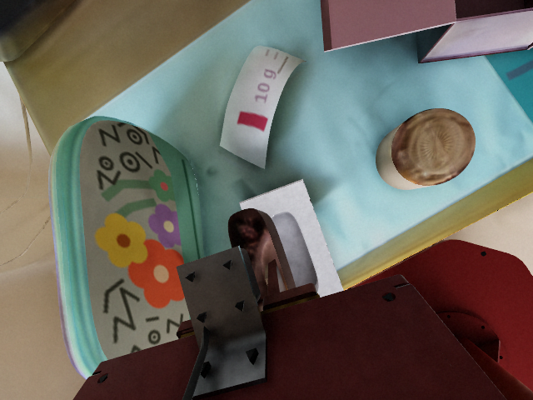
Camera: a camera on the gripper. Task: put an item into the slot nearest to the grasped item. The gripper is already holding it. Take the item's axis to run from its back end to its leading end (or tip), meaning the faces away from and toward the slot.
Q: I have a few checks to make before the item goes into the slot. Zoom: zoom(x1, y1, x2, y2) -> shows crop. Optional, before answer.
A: zoom(180, 170, 360, 350)
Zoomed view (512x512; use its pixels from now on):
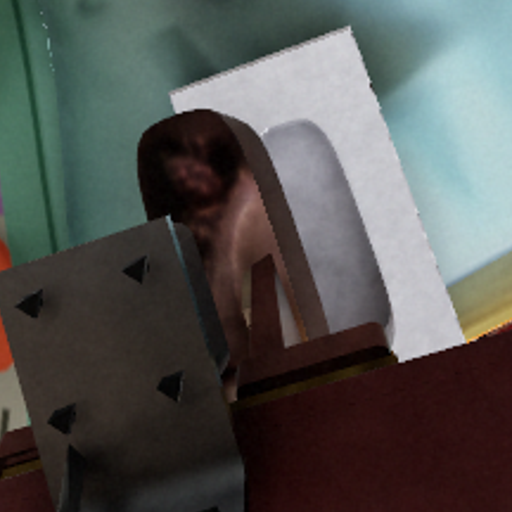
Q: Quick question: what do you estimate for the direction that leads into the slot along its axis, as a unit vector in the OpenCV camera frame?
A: [0.12, 0.01, 0.99]
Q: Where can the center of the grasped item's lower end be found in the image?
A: [255, 259]
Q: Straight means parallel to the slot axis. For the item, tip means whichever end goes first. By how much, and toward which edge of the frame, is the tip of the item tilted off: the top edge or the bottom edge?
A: 6.2° toward the bottom edge
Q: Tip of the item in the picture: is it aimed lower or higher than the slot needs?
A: lower
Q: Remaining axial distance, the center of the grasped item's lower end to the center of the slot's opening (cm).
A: Can't tell exactly when looking along the axis: roughly 1.80 to 4.40 cm. A side view would help.
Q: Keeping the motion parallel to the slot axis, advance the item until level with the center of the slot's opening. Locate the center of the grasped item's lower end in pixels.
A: [267, 234]
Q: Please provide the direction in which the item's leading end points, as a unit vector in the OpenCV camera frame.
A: [0.20, 0.11, 0.97]
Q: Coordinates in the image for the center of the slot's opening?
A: [322, 241]
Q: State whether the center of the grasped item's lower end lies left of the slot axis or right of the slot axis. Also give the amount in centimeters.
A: 1.79 cm left
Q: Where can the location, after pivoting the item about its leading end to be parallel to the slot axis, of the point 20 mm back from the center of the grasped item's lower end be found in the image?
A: [246, 277]
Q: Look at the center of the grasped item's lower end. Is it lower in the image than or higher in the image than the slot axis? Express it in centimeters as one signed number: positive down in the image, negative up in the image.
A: -0.19
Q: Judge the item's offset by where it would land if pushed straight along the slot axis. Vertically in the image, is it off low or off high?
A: High
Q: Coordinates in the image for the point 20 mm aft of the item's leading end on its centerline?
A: [240, 268]
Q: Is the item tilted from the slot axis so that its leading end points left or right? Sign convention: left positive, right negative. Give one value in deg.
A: -4.4
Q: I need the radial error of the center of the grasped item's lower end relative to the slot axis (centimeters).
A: 1.80
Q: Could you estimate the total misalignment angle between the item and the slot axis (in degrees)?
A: 7.6
